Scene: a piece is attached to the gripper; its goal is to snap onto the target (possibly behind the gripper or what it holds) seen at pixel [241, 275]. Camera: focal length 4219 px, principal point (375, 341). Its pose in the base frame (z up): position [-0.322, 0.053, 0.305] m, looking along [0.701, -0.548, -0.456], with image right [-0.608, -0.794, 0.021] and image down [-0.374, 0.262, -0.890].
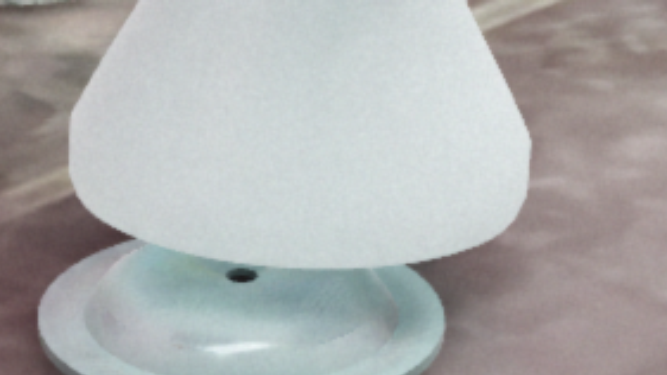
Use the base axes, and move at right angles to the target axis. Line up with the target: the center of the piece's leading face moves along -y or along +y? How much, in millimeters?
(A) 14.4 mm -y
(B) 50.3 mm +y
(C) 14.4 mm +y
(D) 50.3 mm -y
C

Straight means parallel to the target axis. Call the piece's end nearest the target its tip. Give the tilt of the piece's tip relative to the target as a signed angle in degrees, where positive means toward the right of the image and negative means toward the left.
-2°

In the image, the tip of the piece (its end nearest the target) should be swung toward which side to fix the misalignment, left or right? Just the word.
right

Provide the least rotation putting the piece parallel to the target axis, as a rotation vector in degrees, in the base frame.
[-5, -3, 0]

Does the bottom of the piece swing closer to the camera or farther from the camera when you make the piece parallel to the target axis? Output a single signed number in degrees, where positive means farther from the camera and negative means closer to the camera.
5

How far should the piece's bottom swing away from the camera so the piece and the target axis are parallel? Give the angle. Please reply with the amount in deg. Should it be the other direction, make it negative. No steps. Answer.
5

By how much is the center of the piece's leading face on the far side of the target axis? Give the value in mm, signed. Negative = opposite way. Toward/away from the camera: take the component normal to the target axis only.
14.9

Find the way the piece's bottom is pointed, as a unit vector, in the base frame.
[-0.05, 0.08, -1.00]

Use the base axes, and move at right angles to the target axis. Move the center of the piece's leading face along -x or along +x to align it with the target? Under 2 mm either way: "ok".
-x

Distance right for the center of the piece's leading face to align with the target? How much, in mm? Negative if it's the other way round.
-6.9

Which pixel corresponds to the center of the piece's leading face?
(297, 189)

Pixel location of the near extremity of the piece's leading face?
(299, 270)

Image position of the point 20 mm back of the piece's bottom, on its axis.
(305, 38)

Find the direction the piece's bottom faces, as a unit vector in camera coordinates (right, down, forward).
[-0.05, 0.93, 0.37]

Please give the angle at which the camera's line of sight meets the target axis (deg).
64°

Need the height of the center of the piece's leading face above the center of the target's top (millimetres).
4.9 mm

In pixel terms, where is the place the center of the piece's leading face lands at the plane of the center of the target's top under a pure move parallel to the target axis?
(297, 223)

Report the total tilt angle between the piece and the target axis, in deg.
6°
